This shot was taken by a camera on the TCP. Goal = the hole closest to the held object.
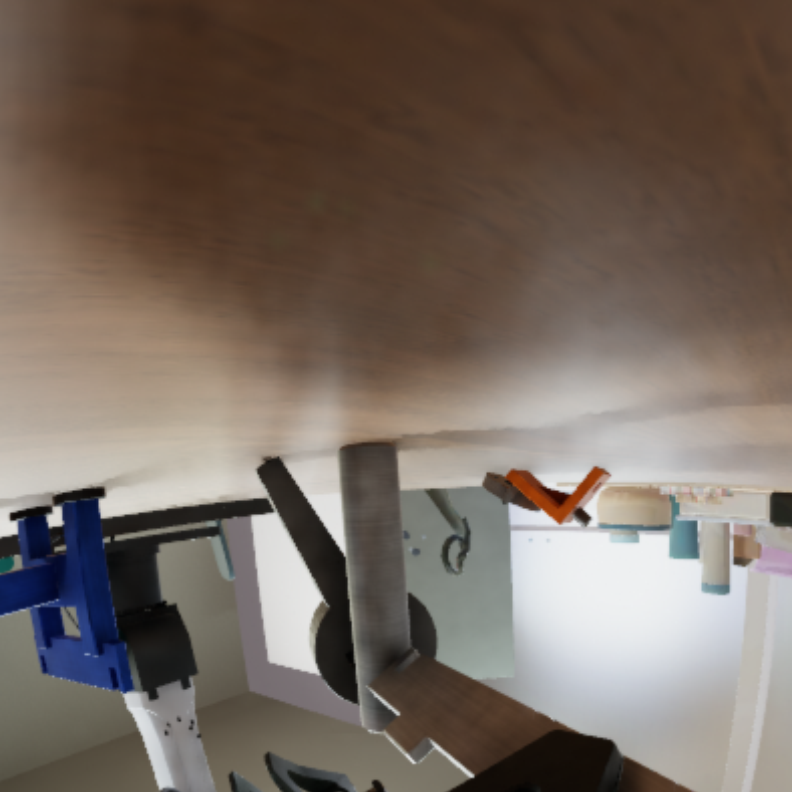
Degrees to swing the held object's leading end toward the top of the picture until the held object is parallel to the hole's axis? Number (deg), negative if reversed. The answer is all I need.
3

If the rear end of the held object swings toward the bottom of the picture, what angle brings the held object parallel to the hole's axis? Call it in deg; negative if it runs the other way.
3

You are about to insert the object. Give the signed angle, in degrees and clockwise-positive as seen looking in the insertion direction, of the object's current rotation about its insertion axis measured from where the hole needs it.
-7°

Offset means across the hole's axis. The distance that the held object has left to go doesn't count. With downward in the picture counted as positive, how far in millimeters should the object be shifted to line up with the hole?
-1.6 mm

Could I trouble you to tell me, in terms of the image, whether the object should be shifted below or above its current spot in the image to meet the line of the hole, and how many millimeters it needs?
Above, 1.6 mm

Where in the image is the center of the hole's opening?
(377, 647)

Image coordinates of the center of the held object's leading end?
(393, 671)

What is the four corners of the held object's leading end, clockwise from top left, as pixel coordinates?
(366, 685), (410, 646), (419, 657), (375, 696)

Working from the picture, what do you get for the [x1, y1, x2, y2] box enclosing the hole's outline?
[344, 620, 410, 674]

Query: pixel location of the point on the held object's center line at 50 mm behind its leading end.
(457, 713)

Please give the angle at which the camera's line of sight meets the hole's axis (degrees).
18°

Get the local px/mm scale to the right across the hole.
2.5

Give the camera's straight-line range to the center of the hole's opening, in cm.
21.5 cm

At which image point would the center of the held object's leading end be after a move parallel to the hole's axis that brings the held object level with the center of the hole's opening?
(375, 652)
